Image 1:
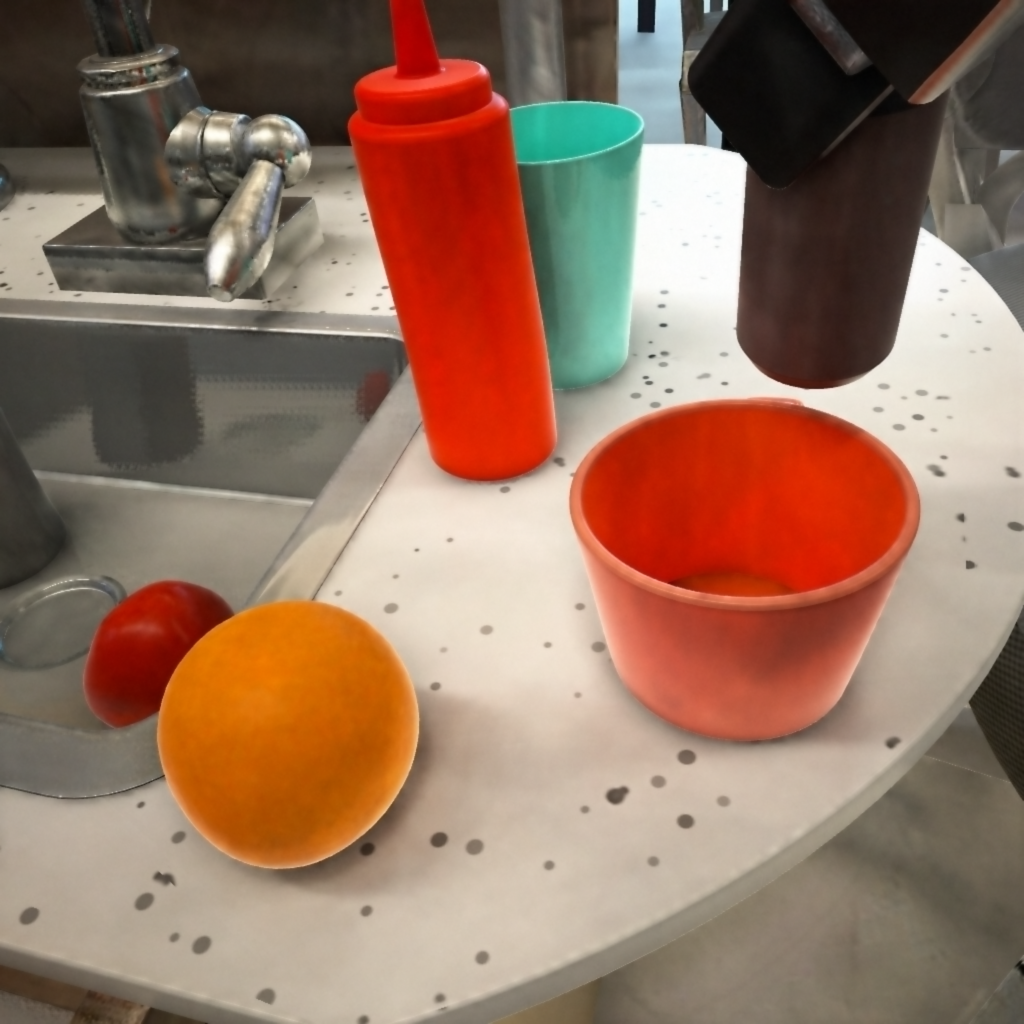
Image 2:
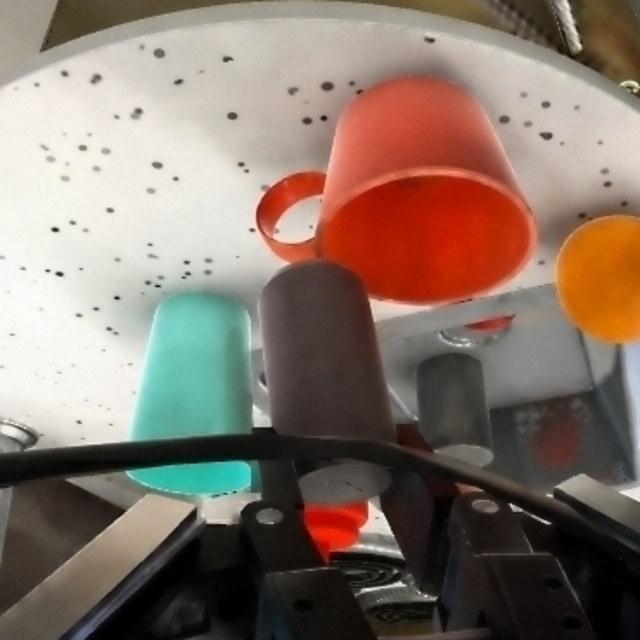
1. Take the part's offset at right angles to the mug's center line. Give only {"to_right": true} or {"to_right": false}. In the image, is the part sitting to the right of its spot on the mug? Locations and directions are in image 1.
{"to_right": true}

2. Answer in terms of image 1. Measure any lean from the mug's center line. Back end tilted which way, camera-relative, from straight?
Toward the camera.

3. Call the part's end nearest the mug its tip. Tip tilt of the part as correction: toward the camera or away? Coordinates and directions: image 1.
As correction, the tip should be tilted 9° toward the camera.

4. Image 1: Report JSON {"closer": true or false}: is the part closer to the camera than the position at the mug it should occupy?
{"closer": false}

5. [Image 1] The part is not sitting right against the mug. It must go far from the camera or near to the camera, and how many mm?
Near to the camera, by 28.4 mm.
